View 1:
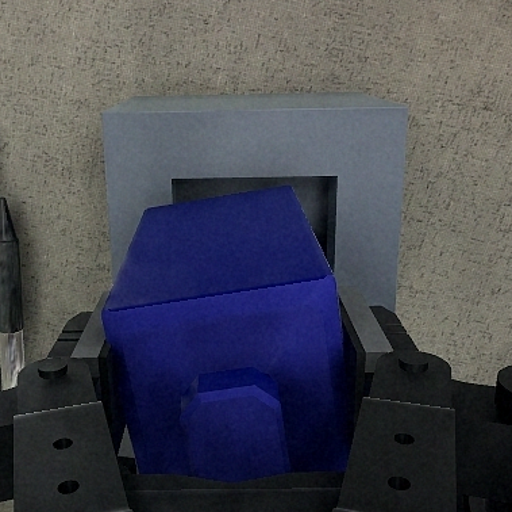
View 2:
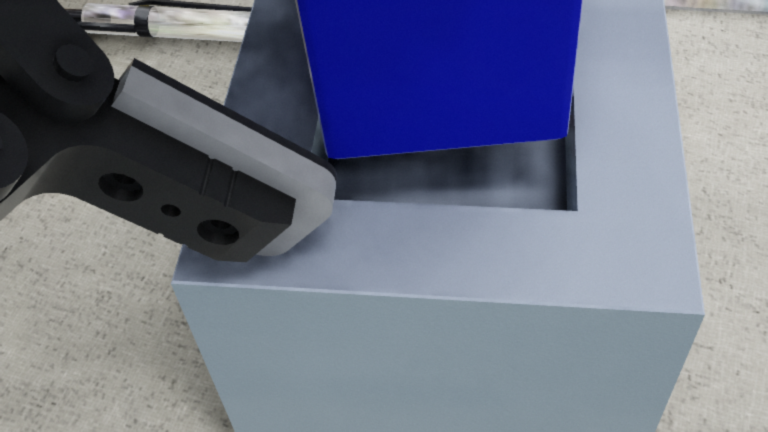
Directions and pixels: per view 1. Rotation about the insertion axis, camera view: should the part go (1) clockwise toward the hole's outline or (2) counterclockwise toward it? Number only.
1
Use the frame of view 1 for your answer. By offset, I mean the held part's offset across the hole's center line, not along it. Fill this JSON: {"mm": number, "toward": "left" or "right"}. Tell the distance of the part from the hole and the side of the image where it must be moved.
{"mm": 8, "toward": "right"}
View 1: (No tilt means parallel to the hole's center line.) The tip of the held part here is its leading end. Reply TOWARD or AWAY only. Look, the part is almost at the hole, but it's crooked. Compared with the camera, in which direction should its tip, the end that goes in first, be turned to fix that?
AWAY
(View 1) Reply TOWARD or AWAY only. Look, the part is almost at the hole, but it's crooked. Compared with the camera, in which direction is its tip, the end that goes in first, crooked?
TOWARD
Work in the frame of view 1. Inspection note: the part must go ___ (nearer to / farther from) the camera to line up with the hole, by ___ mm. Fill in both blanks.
Nearer to, 1 mm
